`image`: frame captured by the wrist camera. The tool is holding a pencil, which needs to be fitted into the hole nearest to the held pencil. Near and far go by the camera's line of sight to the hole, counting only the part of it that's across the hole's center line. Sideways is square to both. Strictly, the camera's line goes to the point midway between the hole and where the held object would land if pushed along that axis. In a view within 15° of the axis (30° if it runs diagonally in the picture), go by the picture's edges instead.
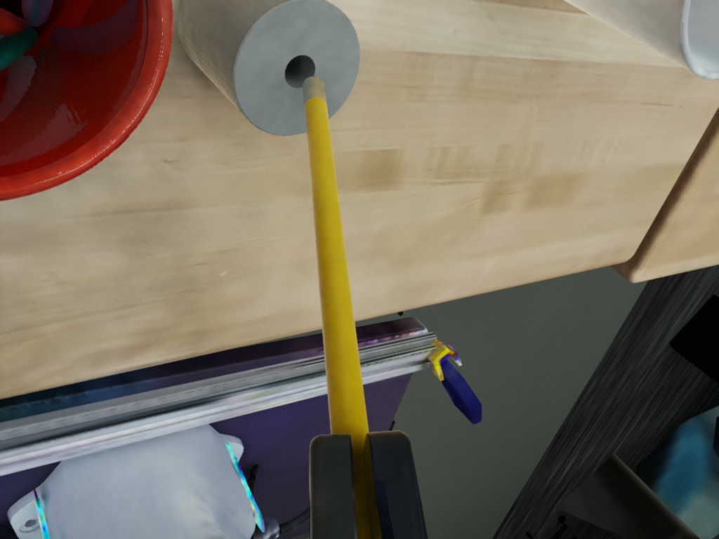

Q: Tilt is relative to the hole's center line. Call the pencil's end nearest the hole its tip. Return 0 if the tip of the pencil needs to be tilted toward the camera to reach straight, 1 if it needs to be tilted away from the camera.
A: 0
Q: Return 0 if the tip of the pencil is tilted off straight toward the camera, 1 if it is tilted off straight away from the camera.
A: 1
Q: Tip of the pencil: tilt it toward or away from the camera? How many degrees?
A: Toward, 16°
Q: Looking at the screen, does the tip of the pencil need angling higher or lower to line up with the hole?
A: Lower
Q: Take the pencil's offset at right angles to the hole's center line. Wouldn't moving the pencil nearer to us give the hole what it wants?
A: No
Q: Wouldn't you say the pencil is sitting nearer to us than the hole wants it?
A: Yes
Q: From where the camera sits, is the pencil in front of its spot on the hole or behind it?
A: in front
